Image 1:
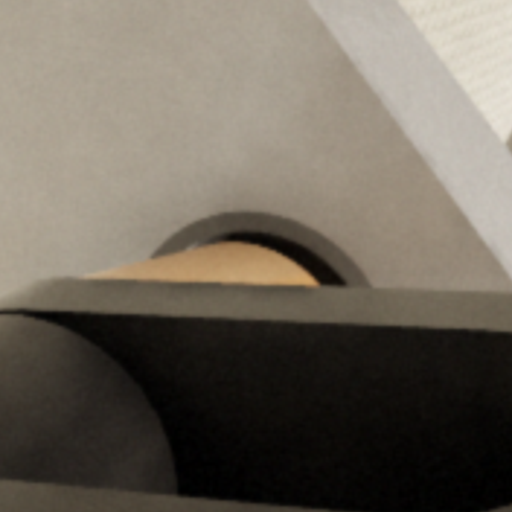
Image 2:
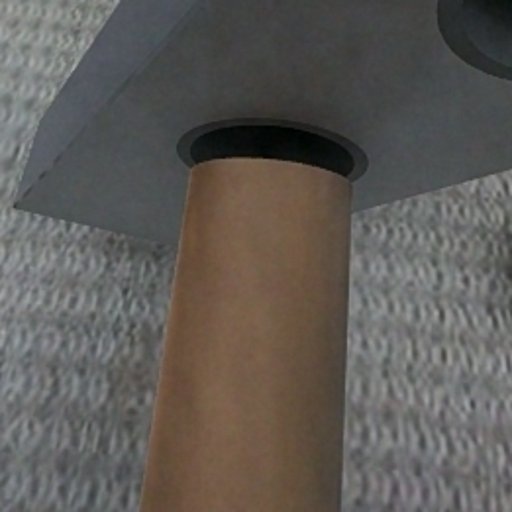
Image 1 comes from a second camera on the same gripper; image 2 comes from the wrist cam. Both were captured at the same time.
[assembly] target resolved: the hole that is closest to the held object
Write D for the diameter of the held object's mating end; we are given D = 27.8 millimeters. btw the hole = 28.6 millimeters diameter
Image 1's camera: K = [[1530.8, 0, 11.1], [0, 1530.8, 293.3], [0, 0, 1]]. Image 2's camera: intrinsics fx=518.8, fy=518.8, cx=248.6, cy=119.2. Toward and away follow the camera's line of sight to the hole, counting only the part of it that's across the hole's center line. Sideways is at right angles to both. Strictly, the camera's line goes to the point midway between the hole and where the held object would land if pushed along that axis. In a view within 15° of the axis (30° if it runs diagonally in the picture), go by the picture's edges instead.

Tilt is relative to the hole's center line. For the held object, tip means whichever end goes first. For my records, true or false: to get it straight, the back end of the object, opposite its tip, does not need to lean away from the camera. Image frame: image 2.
True
